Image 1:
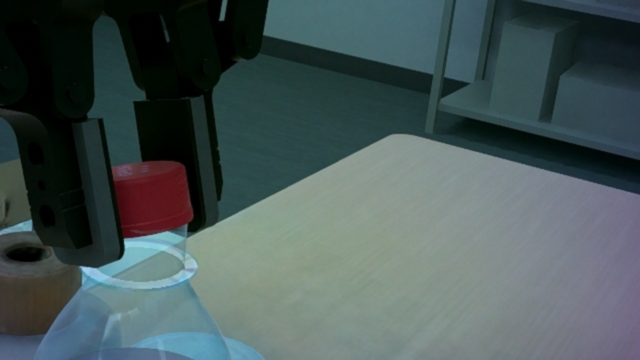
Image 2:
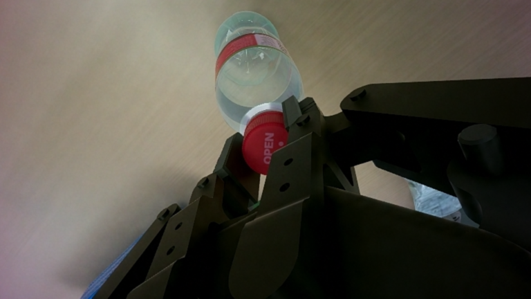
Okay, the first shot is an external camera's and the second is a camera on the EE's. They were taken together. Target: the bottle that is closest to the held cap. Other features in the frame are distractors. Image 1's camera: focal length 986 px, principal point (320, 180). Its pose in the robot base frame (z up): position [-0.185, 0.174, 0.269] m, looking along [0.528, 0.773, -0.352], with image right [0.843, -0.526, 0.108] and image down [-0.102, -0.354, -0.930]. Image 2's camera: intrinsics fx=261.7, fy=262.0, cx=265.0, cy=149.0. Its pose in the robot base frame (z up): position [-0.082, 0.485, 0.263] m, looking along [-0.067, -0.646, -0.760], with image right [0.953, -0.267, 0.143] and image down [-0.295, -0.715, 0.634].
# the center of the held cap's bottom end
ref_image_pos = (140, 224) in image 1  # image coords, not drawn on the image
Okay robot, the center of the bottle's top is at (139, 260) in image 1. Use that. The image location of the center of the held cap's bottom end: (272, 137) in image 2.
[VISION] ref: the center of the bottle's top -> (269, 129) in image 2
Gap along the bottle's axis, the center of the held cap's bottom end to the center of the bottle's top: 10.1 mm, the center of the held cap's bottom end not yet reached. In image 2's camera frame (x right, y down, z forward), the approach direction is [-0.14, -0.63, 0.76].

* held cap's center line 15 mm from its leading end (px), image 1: (132, 170)
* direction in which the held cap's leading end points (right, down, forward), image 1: [0.11, 0.97, 0.20]
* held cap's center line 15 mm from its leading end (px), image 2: (272, 151)
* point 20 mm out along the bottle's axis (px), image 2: (275, 152)
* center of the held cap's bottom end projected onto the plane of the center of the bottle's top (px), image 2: (269, 126)
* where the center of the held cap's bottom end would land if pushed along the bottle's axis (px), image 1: (138, 258)
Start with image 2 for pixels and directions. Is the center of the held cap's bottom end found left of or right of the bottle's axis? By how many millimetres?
right, 0.4 mm
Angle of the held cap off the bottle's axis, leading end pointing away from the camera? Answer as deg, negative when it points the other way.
+14
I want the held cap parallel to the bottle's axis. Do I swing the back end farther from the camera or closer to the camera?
farther
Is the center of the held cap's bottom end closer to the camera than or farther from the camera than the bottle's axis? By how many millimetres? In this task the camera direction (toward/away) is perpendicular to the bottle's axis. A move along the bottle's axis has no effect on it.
closer, 1.6 mm
